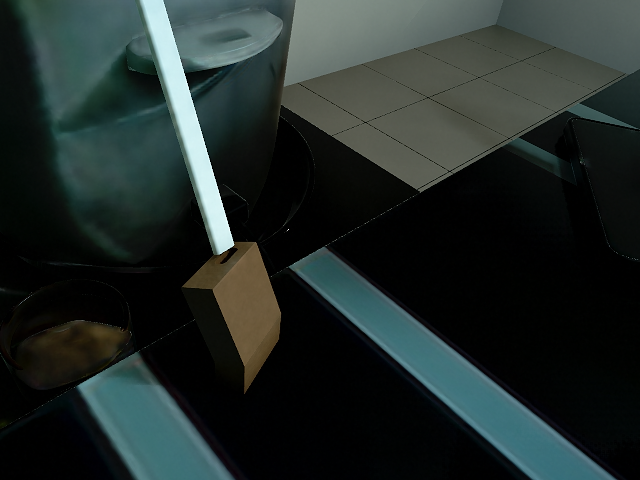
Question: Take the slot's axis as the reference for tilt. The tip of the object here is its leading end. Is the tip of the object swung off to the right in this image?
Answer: No.
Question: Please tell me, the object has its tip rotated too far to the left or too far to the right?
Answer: Too far to the left.
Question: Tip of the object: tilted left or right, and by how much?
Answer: Left by 4°
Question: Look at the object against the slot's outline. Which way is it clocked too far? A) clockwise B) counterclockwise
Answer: A
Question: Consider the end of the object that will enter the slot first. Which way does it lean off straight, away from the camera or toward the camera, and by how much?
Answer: Toward the camera, 6°
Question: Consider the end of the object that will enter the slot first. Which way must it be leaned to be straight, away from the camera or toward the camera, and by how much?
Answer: Away from the camera, 6°
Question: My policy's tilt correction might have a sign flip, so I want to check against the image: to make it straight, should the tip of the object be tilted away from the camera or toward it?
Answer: The tip should be tilted away from the camera.
